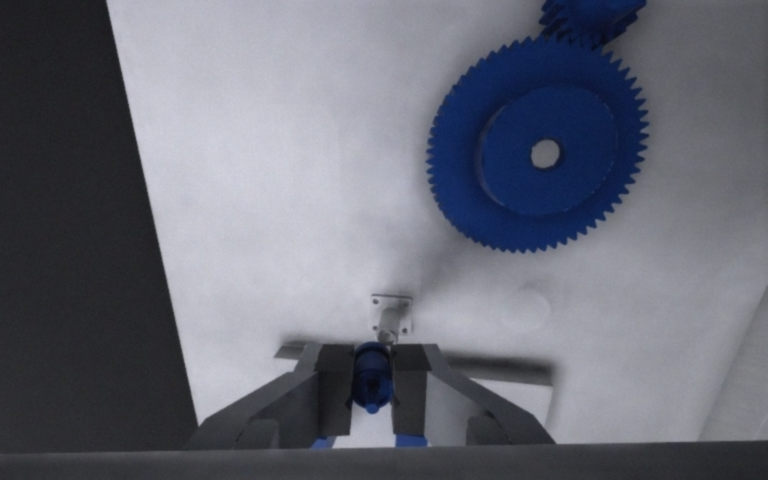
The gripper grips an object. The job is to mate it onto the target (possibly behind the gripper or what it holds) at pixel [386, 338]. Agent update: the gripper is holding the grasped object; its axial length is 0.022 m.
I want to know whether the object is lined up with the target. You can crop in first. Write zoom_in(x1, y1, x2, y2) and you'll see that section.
zoom_in(290, 300, 450, 460)
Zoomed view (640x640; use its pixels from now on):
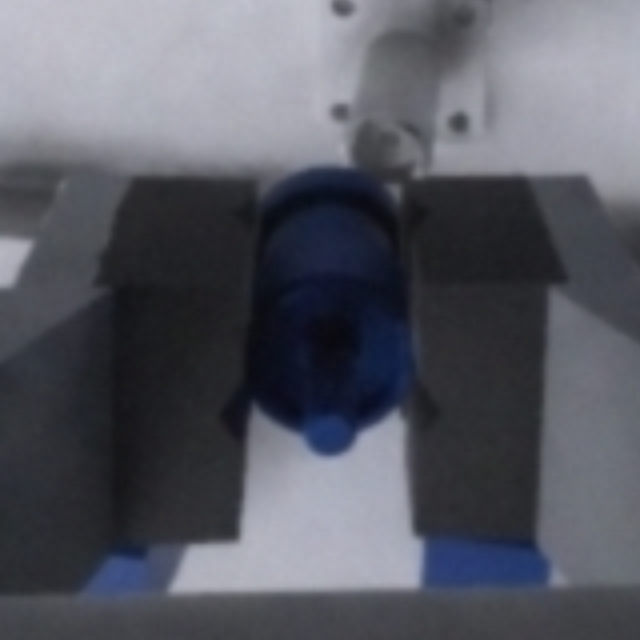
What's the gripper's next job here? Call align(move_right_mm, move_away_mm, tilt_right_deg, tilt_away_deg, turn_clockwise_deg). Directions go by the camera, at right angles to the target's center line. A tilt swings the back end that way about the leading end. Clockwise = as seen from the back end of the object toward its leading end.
align(3.5, -3.2, -8, 10, 0)
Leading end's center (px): (327, 240)
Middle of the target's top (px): (386, 154)
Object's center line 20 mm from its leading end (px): (330, 416)
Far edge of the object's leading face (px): (315, 315)
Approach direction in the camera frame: [0.12, -0.27, 0.96]
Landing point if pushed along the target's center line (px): (342, 174)
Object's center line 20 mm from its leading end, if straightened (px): (279, 453)
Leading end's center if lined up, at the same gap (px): (375, 218)
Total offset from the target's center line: 5 mm
